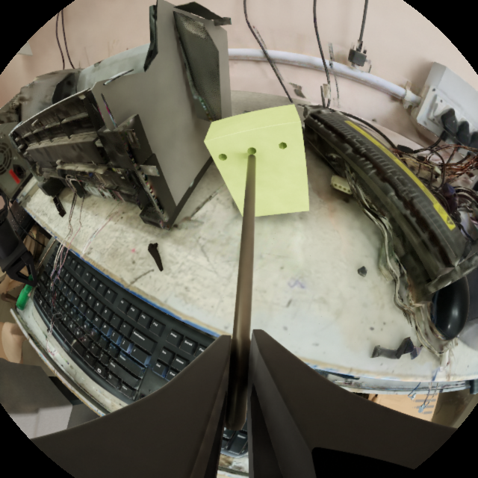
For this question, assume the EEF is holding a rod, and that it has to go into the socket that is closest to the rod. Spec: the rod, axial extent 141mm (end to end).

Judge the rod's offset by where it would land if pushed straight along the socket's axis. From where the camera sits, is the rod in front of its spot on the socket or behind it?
behind

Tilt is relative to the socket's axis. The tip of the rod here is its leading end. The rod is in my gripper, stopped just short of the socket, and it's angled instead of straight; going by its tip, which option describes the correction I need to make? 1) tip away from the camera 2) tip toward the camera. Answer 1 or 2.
2
